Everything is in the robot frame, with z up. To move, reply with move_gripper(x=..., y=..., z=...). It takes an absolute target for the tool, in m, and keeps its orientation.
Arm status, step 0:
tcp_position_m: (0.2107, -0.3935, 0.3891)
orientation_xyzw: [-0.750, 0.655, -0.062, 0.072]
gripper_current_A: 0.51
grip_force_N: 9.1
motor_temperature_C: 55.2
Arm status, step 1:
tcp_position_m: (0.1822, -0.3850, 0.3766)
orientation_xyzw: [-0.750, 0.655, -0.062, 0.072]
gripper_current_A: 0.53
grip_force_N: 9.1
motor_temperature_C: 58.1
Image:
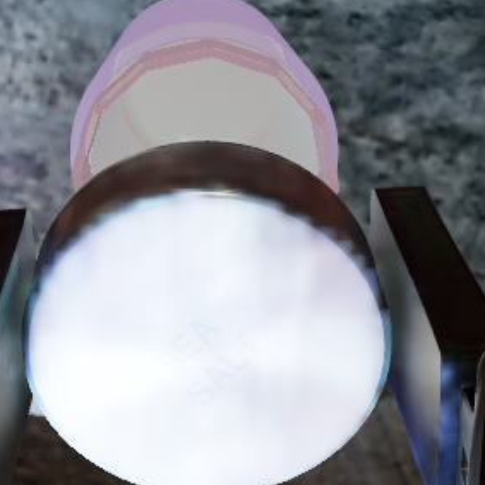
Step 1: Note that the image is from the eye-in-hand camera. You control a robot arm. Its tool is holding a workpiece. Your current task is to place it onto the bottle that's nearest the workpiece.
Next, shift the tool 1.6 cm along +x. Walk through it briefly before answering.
Now at (0.1822, -0.3850, 0.3766)
Move by (0.0160, 0.0000, 0.0000)
x: 0.1822 + 0.0160 = 0.1982
y: -0.3850 + 0.0000 = -0.3850
z: 0.3766 + 0.0000 = 0.3766
So: move_gripper(x=0.1982, y=-0.3850, z=0.3766)
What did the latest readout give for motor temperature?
58.1 C
